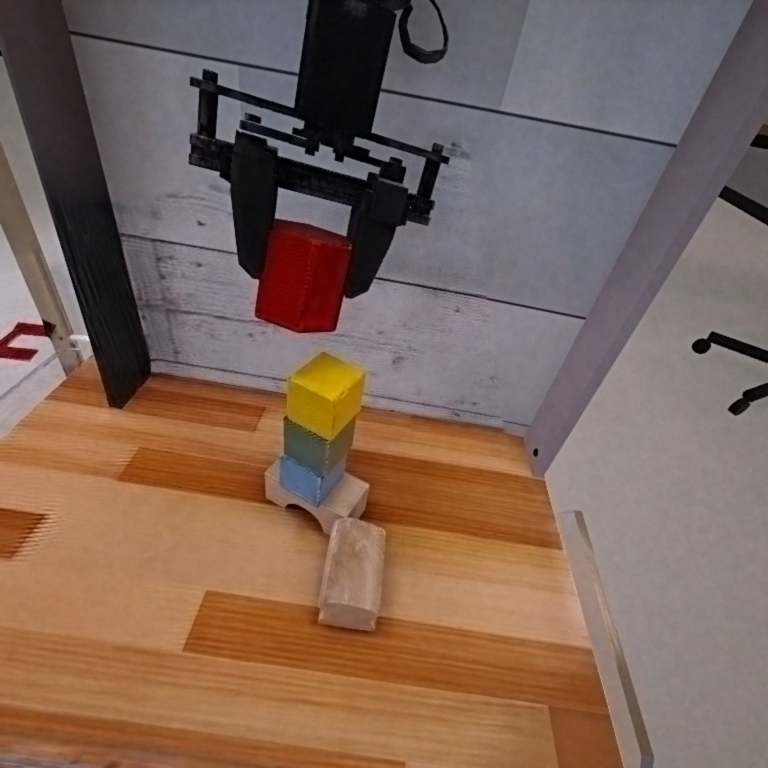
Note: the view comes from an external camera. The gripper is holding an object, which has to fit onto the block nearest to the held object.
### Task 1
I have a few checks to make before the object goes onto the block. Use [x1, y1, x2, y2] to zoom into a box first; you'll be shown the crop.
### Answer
[170, 180, 440, 450]
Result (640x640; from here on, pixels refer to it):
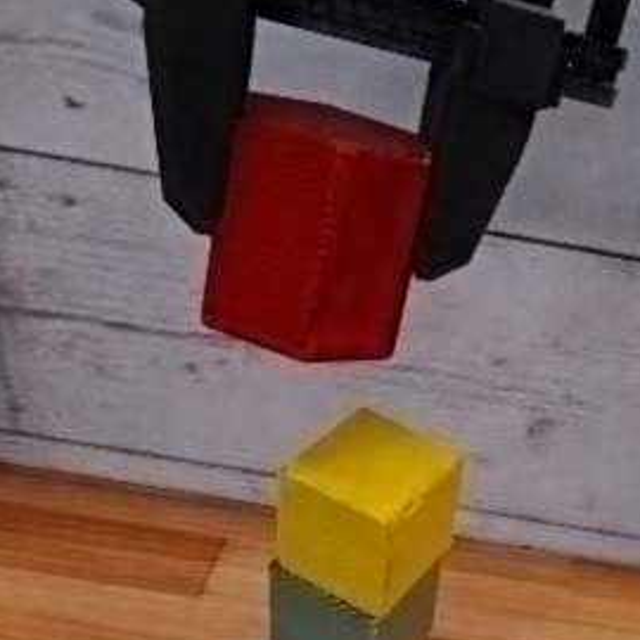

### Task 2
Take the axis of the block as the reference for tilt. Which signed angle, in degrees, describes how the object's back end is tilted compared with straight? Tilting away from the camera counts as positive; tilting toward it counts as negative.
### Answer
+13°

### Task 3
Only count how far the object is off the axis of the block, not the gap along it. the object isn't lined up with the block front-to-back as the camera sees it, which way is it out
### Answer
back, away from the camera

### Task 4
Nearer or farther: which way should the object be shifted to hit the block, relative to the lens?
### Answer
Nearer

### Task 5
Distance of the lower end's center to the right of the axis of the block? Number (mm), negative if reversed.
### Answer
-17.2

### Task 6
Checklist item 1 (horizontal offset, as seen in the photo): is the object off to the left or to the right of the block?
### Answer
Left

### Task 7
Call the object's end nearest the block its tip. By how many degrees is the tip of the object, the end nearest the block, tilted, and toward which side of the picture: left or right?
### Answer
8° to the left

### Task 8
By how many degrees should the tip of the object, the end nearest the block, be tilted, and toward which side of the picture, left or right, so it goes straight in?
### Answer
8° to the right
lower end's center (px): (297,325)
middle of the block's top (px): (375,459)
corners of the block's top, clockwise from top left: (278,467), (361,402), (466,451), (390,524)
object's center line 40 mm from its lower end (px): (334,126)
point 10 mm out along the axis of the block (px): (378,421)
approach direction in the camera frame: [-0.15, 0.75, 0.64]
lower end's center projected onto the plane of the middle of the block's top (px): (295,418)
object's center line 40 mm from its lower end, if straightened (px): (300,134)
